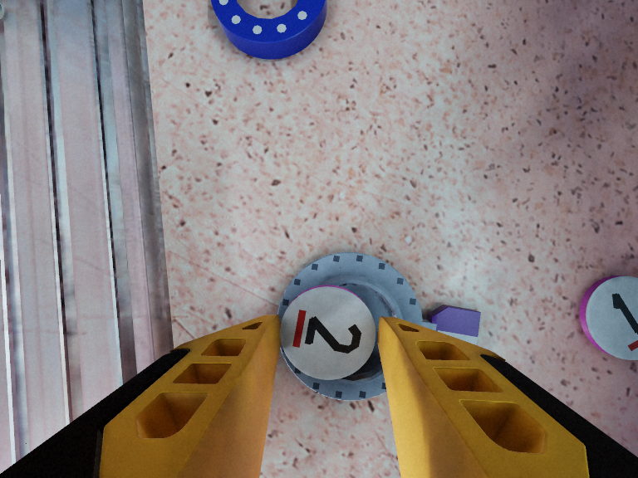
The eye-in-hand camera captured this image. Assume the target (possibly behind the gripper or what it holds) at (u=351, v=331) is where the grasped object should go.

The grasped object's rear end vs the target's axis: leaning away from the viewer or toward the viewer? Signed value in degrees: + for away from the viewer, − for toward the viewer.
6
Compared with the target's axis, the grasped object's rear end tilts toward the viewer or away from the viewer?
away
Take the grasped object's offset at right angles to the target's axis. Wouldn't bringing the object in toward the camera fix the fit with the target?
No
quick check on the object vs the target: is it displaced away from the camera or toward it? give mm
toward the camera, 4.2 mm
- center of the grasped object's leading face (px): (327, 330)
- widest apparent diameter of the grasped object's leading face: 92 px
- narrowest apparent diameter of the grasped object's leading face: 89 px
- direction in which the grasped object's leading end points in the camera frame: [0.03, -0.05, 1.00]
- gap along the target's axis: 5.1 mm
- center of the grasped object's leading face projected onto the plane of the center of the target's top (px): (327, 326)
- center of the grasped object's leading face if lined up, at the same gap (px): (352, 335)
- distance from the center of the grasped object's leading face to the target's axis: 11.0 mm
